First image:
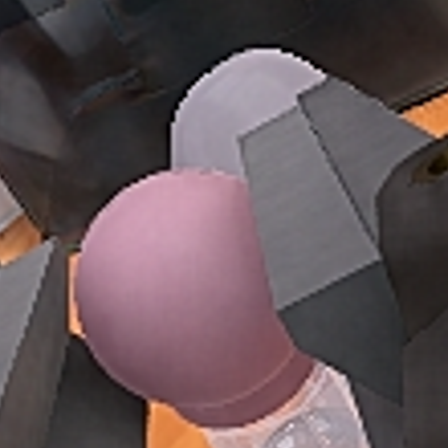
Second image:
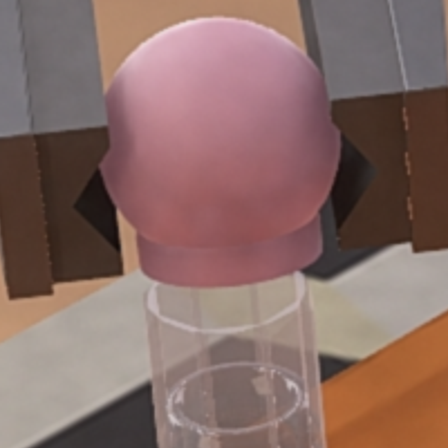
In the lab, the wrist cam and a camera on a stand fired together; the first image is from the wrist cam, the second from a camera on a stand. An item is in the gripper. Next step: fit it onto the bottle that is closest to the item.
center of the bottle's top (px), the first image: (263, 380)
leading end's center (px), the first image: (242, 359)
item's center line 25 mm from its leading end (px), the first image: (140, 214)
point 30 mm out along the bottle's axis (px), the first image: (135, 180)
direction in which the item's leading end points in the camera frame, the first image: [0.43, 0.60, 0.68]
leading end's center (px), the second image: (231, 258)
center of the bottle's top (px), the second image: (227, 292)
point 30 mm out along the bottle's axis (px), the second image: (202, 37)
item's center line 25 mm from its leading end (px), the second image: (206, 29)
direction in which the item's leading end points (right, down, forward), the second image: [0.10, 0.93, 0.36]
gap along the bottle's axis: 4 mm
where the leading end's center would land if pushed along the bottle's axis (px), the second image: (234, 291)
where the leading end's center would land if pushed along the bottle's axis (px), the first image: (257, 383)

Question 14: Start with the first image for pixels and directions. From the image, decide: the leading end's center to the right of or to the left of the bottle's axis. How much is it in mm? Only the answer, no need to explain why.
left, 1 mm

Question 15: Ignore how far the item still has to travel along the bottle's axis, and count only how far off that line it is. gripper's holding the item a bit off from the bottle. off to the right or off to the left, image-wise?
to the left

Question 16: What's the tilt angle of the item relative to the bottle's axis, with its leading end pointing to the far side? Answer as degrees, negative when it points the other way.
+10

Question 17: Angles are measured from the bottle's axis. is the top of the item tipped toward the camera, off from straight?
yes
